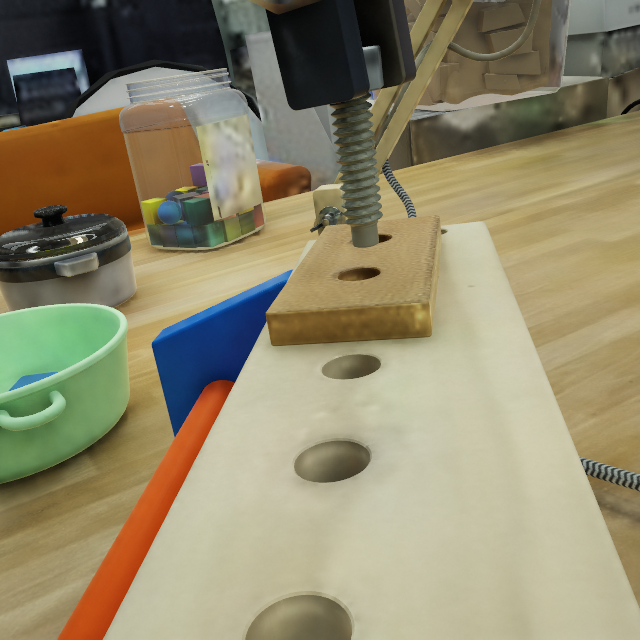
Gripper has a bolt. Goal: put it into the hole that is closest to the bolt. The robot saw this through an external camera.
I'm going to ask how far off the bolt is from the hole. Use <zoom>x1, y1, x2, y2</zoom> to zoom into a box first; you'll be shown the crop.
<zoom>300, 100, 510, 310</zoom>
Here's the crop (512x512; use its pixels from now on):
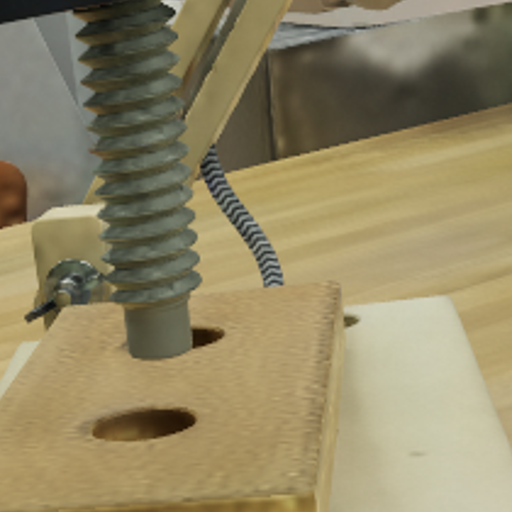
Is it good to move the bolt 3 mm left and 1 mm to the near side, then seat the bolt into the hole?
Yes. It's already straight, so go ahead.
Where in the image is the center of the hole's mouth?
(143, 423)
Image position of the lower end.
(160, 352)
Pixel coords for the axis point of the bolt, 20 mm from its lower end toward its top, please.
(141, 178)
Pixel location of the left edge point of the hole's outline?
(91, 430)
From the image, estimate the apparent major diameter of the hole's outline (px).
105
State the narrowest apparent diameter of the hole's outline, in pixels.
31
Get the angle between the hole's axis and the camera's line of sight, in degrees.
73
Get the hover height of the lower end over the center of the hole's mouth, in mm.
8
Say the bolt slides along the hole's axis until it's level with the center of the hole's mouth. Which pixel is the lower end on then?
(168, 417)
